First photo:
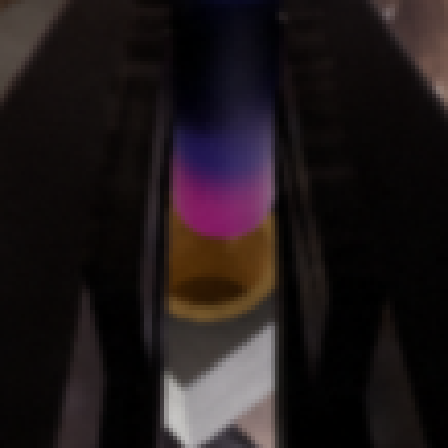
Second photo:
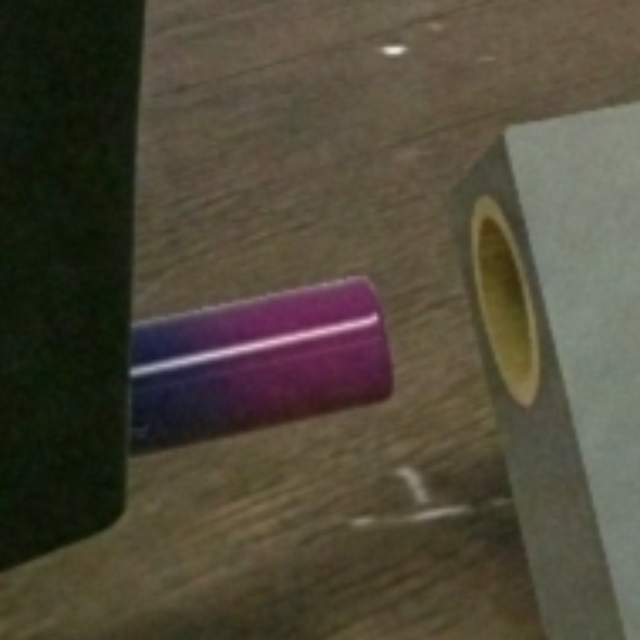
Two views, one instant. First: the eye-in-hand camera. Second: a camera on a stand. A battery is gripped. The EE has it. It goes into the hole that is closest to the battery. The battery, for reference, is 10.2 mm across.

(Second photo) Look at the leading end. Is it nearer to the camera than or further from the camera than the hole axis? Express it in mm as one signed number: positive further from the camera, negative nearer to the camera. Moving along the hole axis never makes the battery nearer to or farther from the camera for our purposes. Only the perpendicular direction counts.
2.6
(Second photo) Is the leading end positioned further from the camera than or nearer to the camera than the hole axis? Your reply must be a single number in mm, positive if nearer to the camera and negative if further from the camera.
-2.6
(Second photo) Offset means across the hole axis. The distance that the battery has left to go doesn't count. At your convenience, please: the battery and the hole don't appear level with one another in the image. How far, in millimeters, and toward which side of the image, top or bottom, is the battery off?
Toward the bottom, 0.8 mm
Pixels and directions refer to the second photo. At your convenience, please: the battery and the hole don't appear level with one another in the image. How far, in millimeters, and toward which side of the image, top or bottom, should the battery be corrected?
Toward the top, 0.8 mm
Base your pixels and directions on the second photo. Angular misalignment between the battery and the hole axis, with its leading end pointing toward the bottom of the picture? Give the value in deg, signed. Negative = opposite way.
0
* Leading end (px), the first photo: (222, 197)
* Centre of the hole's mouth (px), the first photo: (206, 249)
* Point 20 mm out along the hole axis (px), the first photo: (204, 173)
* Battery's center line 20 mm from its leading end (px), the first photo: (227, 104)
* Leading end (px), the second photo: (382, 337)
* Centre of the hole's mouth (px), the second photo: (504, 300)
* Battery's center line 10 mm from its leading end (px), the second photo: (258, 364)
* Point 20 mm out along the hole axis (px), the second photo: (255, 354)
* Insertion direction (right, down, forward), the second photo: [0.94, -0.18, 0.28]
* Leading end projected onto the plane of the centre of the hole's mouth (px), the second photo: (498, 312)
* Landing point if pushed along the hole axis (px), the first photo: (222, 231)
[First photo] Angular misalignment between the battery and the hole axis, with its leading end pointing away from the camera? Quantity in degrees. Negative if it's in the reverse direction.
-1
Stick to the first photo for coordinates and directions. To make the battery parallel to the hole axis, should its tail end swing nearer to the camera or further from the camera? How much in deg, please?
1° nearer
